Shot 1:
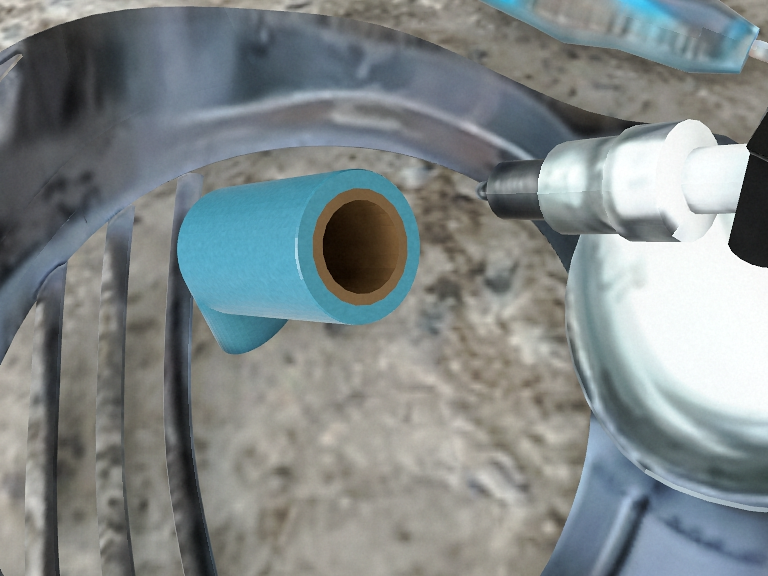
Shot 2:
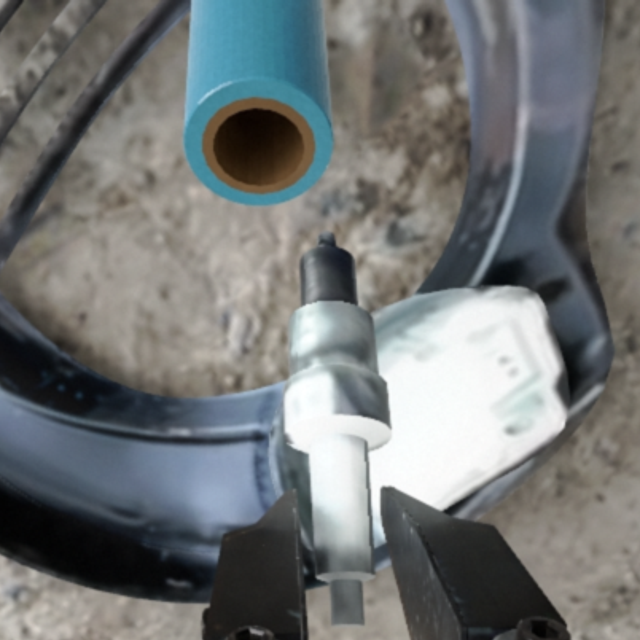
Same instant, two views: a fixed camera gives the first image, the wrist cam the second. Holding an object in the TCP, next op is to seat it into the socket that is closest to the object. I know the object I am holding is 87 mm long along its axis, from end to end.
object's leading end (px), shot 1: (481, 191)
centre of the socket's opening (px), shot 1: (362, 247)
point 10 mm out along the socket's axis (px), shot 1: (388, 246)
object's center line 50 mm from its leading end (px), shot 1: (692, 180)
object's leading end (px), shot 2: (325, 236)
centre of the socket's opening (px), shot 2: (258, 149)
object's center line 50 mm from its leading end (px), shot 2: (338, 438)
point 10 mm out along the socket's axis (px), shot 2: (258, 179)
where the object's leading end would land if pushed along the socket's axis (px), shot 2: (320, 143)
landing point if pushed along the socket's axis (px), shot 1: (393, 199)
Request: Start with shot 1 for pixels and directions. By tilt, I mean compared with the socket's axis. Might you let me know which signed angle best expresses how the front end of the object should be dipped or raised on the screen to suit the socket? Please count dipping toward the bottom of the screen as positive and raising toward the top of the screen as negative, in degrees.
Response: +2°
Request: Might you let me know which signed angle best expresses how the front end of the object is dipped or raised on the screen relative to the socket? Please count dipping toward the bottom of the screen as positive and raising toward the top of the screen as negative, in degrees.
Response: -2°
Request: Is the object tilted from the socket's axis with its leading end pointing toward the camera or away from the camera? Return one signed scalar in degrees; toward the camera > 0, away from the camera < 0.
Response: 2
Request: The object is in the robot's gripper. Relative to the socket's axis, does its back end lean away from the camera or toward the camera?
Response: away
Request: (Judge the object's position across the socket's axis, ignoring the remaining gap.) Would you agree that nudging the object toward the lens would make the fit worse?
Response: No
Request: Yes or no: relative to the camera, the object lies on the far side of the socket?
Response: Yes
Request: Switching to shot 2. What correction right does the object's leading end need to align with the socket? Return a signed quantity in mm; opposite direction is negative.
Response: -15
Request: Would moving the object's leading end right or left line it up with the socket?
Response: left
